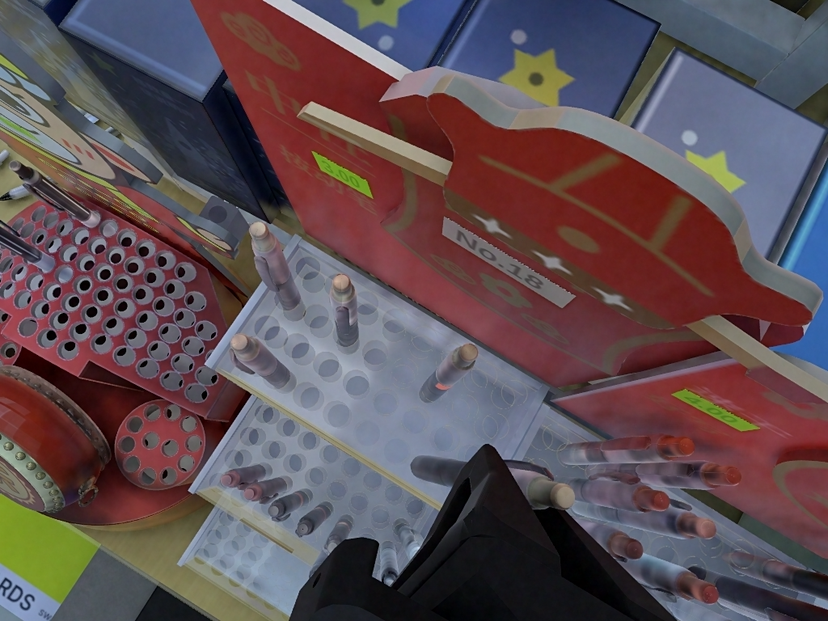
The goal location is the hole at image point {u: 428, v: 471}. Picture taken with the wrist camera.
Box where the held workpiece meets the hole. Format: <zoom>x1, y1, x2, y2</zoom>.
<zoom>360, 430, 460, 530</zoom>
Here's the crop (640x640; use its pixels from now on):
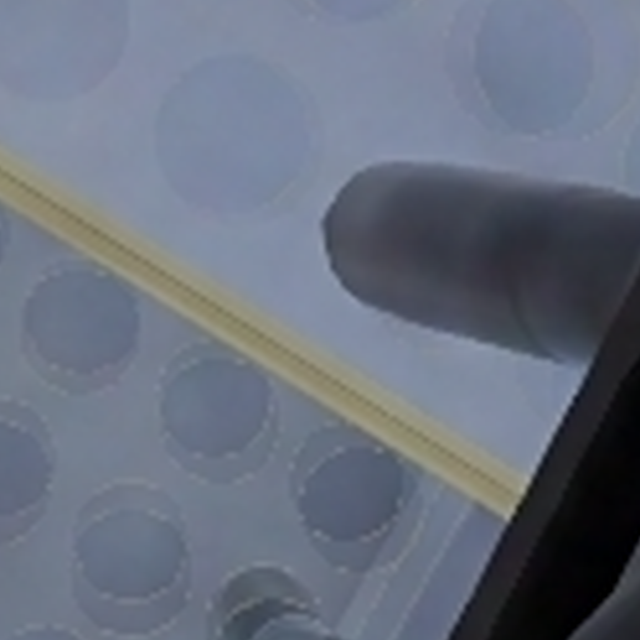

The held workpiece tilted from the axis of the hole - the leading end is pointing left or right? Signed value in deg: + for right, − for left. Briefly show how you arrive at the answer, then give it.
Leading end at [344, 225]
50 mm back along its center line: [554, 270]
If it were straight, that would be at [381, 270]
The difference has a component of 174.3 px right
At about 16.27 px/mm, that's 174.3 / 16.27 = 10.7 mm
Its rear end leans asin(10.7 / 50) = 12° that way, so its leading end points left
Answer: -12

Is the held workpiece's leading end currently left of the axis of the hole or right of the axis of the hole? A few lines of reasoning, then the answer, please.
Leading end at [344, 225], hole at [438, 264]
Gap along the axis ≈ 2.2 mm
Pushed straight in, it lands at [343, 223]
Its miss has a component of 95.4 px left
Scale that way ≈ 13.41 px/mm
Offset = 95.4 / 13.41 = 7.1 mm
Answer: left

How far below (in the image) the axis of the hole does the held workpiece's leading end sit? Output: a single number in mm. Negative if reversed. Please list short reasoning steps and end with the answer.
Leading end at [344, 225], hole at [438, 264]
Gap along the axis ≈ 2.2 mm
Pushed straight in, it lands at [343, 223]
Its miss has a component of 40.6 px up in the image
Scale that way ≈ 13.98 px/mm
Offset = 40.6 / 13.98 = 2.9 mm
Answer: -2.9

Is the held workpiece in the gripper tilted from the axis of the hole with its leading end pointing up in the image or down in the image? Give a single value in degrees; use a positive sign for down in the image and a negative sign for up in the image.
0

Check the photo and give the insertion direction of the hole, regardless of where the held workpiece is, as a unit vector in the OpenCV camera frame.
[-0.04, 0.20, 0.98]

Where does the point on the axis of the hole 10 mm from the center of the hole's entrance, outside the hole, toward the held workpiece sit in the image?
[448, 273]

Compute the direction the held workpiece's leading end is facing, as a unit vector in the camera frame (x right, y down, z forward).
[-0.26, 0.19, 0.95]

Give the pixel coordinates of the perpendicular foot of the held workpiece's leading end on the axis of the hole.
[440, 265]
